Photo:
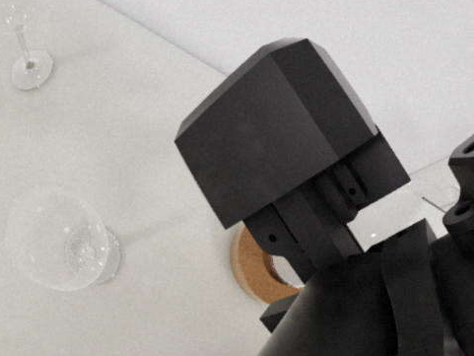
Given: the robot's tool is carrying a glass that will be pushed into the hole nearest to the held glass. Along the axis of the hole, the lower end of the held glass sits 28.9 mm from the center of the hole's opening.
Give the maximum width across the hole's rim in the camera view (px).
61 px
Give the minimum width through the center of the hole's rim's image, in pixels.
55 px
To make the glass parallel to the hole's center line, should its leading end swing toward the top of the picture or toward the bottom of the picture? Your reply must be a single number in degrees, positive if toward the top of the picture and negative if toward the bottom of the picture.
0
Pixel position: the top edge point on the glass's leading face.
(293, 225)
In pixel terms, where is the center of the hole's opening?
(291, 254)
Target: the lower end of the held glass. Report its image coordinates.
(299, 256)
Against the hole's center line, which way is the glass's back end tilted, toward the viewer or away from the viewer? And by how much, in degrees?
0°
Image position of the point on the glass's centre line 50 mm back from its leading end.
(332, 250)
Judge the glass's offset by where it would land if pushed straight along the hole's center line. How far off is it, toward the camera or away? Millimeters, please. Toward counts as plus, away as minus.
+7.3 mm
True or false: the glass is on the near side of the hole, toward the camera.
True
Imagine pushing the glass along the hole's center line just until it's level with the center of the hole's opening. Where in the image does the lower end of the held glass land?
(285, 259)
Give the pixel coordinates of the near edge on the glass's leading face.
(270, 261)
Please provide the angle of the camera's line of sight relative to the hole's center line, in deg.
27°
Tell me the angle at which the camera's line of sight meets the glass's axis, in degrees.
28°
